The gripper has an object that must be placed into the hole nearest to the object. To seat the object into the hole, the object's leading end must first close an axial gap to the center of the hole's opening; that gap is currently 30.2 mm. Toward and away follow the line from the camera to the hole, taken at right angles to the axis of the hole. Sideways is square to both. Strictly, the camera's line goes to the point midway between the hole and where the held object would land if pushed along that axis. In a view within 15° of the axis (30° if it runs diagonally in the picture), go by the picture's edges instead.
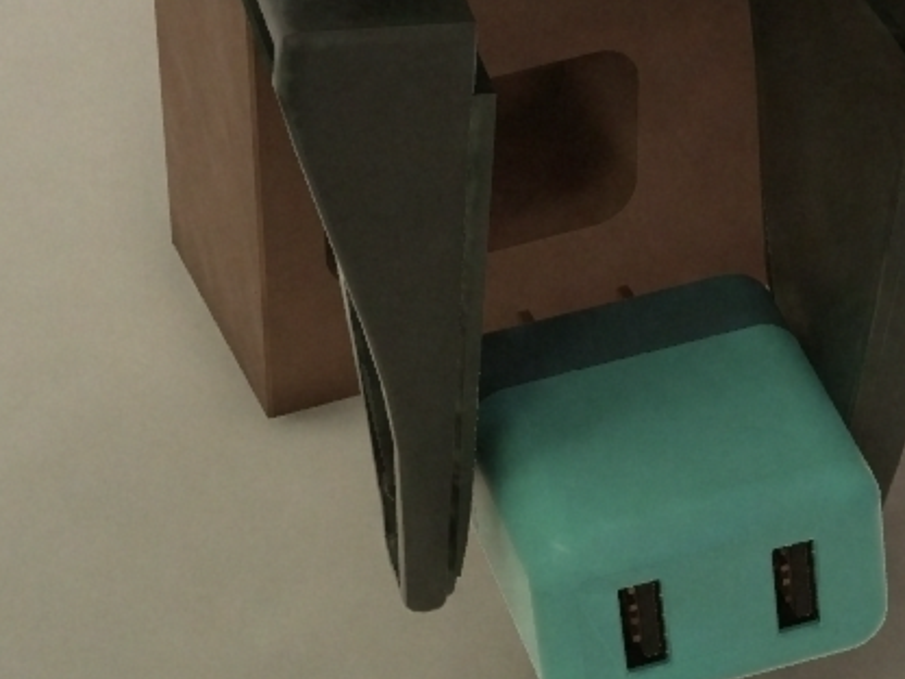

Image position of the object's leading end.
(572, 311)
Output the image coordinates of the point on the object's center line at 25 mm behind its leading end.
(629, 425)
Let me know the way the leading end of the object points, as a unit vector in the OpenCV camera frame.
[-0.29, -0.56, 0.78]
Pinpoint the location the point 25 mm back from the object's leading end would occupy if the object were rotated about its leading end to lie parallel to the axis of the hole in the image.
(653, 437)
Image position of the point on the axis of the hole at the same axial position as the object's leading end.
(573, 310)
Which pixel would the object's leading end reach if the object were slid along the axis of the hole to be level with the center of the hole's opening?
(482, 169)
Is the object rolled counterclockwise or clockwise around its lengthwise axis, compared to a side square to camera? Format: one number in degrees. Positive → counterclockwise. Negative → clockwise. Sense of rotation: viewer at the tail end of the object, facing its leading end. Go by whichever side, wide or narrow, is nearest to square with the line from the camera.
-15.7
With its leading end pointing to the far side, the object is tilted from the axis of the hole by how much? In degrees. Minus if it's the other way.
8.2
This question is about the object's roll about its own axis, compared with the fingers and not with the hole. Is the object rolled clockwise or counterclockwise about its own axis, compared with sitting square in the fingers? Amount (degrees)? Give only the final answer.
11.8° counterclockwise
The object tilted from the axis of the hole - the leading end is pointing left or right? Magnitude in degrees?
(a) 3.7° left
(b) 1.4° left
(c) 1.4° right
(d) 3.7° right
d
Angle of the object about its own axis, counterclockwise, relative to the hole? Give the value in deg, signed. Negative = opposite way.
4.2
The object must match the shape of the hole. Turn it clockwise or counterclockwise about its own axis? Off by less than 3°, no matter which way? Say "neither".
clockwise
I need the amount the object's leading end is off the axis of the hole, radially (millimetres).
0.2
